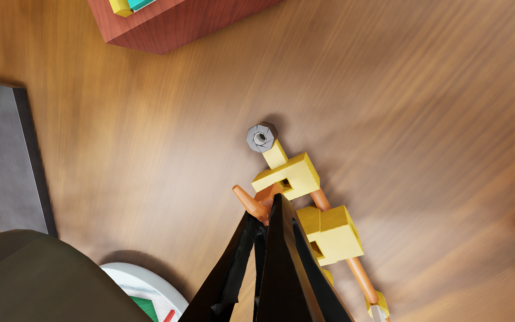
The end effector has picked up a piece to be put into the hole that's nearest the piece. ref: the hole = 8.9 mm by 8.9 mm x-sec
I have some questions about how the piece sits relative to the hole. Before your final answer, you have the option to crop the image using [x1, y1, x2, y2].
[230, 140, 330, 240]
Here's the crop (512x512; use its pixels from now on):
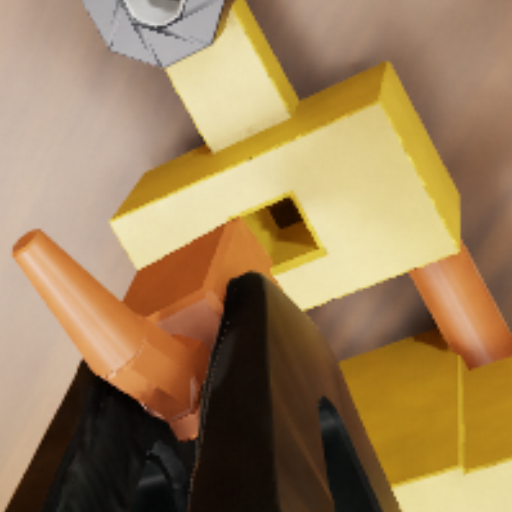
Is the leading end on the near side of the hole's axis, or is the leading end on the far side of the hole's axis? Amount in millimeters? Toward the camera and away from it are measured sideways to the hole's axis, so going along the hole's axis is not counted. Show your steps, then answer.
Leading end at (235, 242), hole at (276, 236)
Gap along the axis ≈ 11.4 mm
Pushed straight in, it lands at (250, 207)
Its miss has a component of 16.4 px to the near side
Scale that way ≈ 6.36 px/mm
Offset = 16.4 / 6.36 = 2.6 mm
So: 2.6 mm to the near side
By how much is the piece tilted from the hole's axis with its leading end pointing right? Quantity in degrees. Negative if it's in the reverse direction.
-2
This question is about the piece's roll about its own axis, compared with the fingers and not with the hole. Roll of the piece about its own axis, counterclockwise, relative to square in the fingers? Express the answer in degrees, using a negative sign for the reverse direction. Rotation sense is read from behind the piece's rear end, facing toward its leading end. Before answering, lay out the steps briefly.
Across its leading end, its midline runs from (220, 221) to (249, 262)
Square in the fingers, that would run from (223, 220) to (247, 263)
So it's rolled about 7° counterclockwise
So: 7
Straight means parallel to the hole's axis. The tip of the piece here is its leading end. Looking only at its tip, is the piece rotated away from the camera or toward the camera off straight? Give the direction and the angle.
Toward the camera, 2°
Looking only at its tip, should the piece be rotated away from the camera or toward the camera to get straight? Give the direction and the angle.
Away from the camera, 2°
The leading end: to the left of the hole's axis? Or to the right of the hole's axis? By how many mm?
4.9 mm left
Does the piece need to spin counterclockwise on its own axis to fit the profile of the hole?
no
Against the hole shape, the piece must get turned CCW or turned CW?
CW
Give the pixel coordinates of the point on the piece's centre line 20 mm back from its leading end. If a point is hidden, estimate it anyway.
(207, 322)
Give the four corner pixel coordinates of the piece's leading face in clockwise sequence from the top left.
(199, 233), (241, 210), (271, 251), (228, 272)
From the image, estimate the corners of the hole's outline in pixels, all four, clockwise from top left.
(231, 220), (290, 194), (322, 252), (263, 276)
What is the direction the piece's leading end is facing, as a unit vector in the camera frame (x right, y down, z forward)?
[0.24, -0.35, 0.90]
